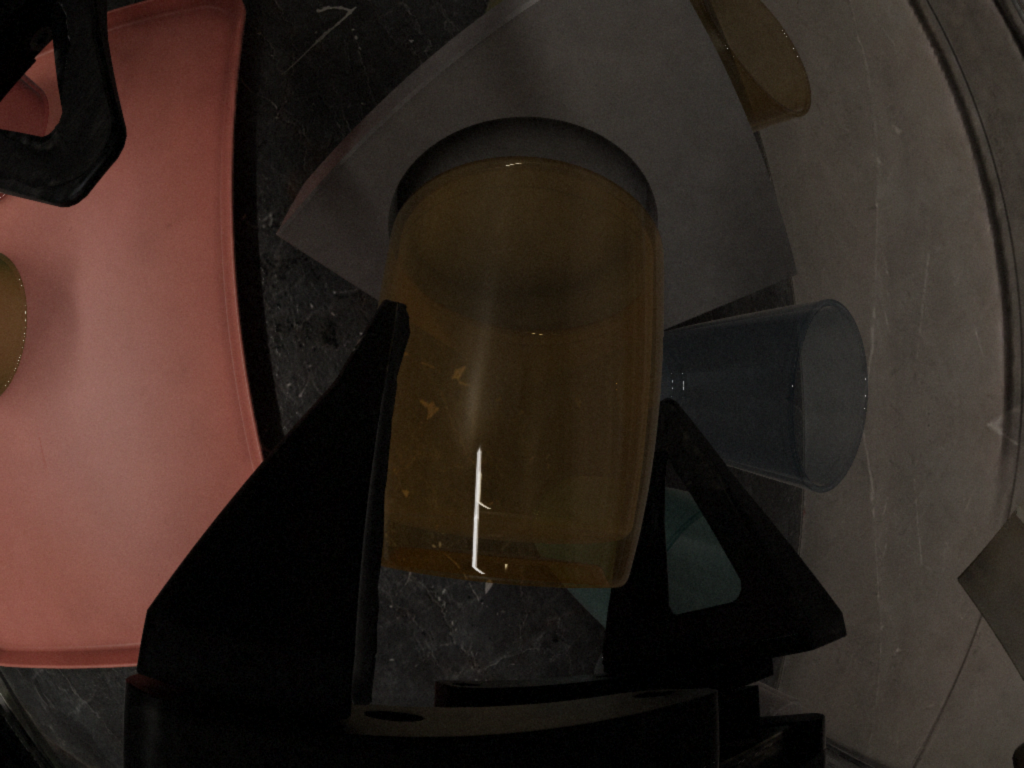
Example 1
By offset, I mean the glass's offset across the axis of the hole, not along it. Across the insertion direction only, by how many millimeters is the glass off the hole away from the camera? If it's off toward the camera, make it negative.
+3.9 mm

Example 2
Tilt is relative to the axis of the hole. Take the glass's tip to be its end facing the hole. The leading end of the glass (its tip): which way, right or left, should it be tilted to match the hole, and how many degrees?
Left, 6°

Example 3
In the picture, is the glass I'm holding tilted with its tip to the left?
No

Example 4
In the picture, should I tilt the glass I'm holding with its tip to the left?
Yes

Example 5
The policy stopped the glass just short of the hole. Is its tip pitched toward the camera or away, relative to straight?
Its tip is pitched toward the camera.

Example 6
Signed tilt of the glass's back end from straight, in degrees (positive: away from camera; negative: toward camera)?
+7°
